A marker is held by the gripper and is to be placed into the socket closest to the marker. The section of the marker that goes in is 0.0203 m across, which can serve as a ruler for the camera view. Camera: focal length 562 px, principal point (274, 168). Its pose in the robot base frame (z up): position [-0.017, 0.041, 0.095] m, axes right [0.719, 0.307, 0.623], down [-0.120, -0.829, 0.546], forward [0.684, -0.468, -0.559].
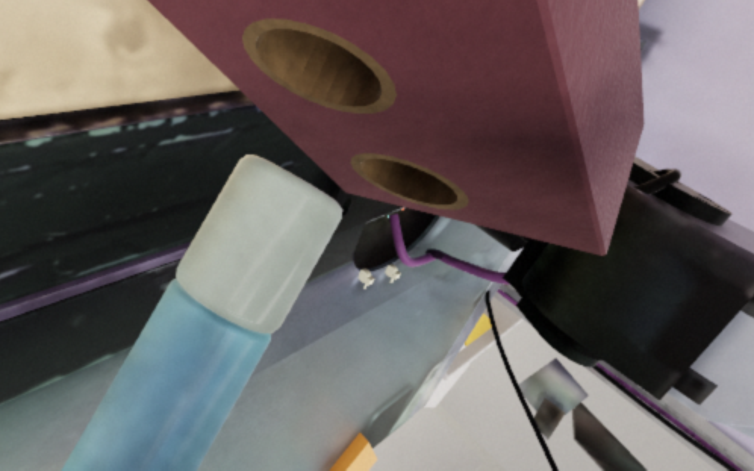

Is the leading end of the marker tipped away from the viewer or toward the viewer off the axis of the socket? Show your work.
If it were straight, the marker would be seen about 76° from end-on
It's seen about 87° from end-on
Its back end leans 87 - 76 = 11° away from the viewer, so its leading end points toward the viewer
=> toward
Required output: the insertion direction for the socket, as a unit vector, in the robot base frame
[0.56, 0.74, -0.36]
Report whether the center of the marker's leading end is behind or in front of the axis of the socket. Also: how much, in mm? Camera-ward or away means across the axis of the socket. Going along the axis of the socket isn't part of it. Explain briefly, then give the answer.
Leading end at (295, 179), socket at (317, 70)
Gap along the axis ≈ 17.7 mm
Pushed straight in, it lands at (334, 93)
Its miss has a component of 13.4 px away from the viewer
Scale that way ≈ 2.32 px/mm
Offset = 13.4 / 2.32 = 5.8 mm
=> behind, 5.8 mm
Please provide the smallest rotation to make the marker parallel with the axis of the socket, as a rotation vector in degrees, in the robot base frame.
[-9, 4, -6]
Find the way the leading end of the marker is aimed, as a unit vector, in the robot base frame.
[0.50, 0.84, -0.19]
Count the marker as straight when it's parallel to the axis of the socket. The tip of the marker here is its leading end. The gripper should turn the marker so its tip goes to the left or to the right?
So the tip goes to the left.
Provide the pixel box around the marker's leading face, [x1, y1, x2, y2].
[246, 150, 346, 208]
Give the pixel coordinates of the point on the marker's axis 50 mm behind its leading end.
(149, 434)
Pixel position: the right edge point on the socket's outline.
(379, 98)
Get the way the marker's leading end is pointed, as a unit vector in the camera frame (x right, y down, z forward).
[0.50, -0.86, 0.06]
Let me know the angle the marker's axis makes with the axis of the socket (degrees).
12°
